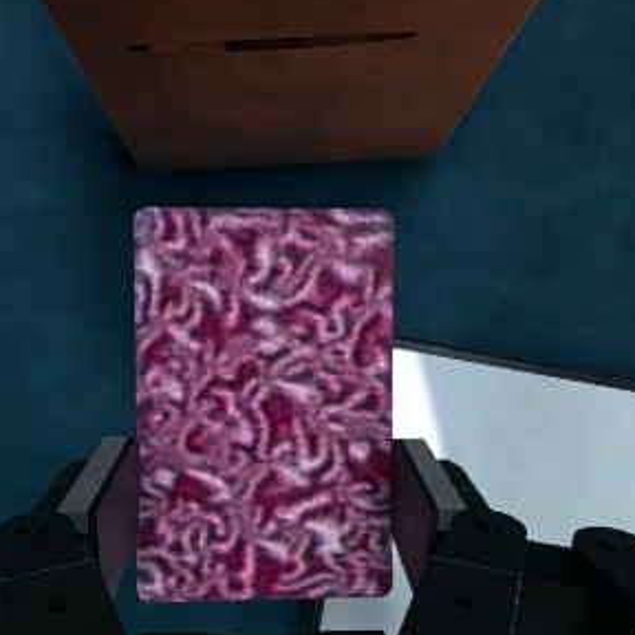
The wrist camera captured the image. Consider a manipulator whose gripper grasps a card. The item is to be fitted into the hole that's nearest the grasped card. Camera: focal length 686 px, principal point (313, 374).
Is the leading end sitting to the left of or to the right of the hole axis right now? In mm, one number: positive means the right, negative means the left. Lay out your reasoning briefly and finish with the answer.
Leading end at (264, 208), hole at (272, 44)
Gap along the axis ≈ 31.2 mm
Pushed straight in, it lands at (254, 69)
Its miss has a component of 19.4 px to the left
Scale that way ≈ 4.65 px/mm
Offset = 19.4 / 4.65 = 4.2 mm
Answer: -4.2
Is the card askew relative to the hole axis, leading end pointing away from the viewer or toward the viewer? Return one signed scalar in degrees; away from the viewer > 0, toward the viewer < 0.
-4
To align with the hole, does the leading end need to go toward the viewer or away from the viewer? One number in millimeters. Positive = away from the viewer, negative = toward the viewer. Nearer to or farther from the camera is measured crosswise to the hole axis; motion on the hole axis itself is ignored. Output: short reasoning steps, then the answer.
Leading end at (264, 208), hole at (272, 44)
Gap along the axis ≈ 31.2 mm
Pushed straight in, it lands at (254, 69)
Its miss has a component of 24.0 px away from the viewer
Scale that way ≈ 2.3 px/mm
Offset = 24.0 / 2.3 = 10.4 mm
Answer: -10.4
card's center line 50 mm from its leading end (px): (266, 433)
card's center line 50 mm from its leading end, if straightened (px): (281, 433)
